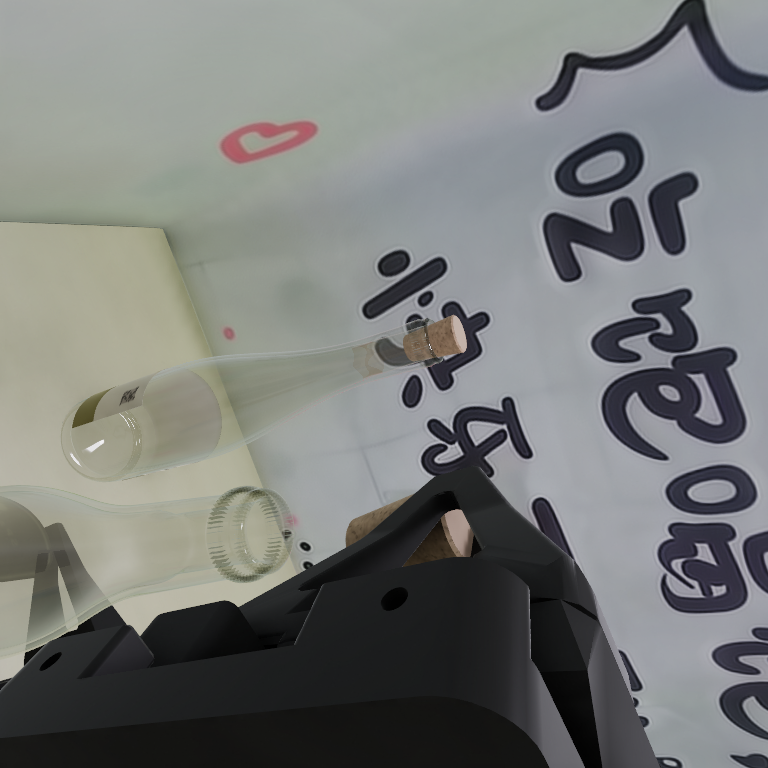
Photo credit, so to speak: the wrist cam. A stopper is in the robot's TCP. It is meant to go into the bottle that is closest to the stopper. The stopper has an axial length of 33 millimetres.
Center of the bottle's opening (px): (270, 529)
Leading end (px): (359, 546)
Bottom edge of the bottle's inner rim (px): (273, 564)
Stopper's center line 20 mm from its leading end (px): (417, 531)
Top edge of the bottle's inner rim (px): (268, 496)
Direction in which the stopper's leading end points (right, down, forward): [-0.85, 0.35, 0.40]
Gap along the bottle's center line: 33.9 mm
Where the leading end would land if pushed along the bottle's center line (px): (272, 557)
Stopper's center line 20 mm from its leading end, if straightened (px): (419, 539)
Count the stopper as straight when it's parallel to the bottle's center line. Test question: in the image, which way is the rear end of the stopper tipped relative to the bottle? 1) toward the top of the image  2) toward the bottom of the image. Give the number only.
1
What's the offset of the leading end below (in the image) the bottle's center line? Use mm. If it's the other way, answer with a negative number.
8.9
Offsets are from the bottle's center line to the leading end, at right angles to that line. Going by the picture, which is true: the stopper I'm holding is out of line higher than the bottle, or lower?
lower
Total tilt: 6.6°
